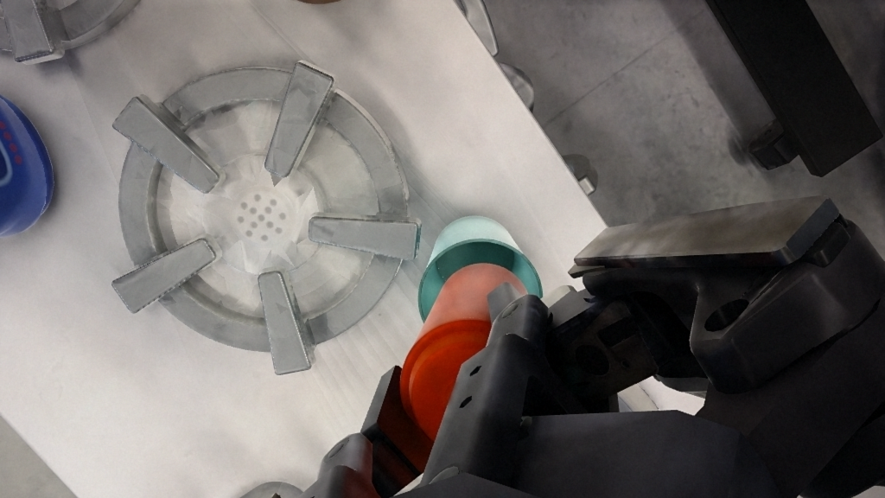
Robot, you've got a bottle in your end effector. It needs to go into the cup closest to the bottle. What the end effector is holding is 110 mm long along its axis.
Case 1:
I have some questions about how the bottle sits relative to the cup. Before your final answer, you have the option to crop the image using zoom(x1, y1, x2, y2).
zoom(370, 200, 600, 430)
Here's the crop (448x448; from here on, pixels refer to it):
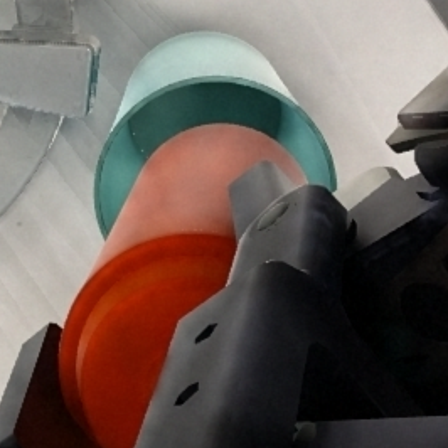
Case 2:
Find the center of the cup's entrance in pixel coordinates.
(215, 194)
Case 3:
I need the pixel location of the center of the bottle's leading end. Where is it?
(222, 211)
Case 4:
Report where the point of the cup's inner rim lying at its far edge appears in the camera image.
(230, 302)
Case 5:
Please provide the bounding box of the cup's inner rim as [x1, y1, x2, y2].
[99, 82, 331, 303]
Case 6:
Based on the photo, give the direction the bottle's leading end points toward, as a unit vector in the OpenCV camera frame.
[0.10, -0.15, 0.98]
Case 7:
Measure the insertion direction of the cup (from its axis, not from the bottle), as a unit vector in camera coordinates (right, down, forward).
[0.01, -0.23, 0.97]
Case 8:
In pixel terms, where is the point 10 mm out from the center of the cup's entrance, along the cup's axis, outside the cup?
(217, 211)
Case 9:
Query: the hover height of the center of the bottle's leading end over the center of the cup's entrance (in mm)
11.0 mm
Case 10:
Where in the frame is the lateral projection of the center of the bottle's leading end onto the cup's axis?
(217, 212)
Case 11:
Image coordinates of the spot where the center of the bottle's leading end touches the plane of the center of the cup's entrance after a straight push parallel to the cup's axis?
(219, 193)
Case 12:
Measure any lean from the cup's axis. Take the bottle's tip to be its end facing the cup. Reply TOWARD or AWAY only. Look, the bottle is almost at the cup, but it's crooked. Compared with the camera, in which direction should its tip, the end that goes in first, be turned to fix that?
TOWARD
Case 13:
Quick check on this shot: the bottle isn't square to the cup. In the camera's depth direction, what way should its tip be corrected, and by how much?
Toward the camera, 6°
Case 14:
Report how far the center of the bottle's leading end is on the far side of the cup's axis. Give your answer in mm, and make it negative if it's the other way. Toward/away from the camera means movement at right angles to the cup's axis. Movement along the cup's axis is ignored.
-0.1
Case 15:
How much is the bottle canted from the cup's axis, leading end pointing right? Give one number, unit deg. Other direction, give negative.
4
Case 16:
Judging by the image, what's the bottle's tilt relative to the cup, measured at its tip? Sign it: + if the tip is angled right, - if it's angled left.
4°
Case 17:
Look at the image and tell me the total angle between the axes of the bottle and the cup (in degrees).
7°
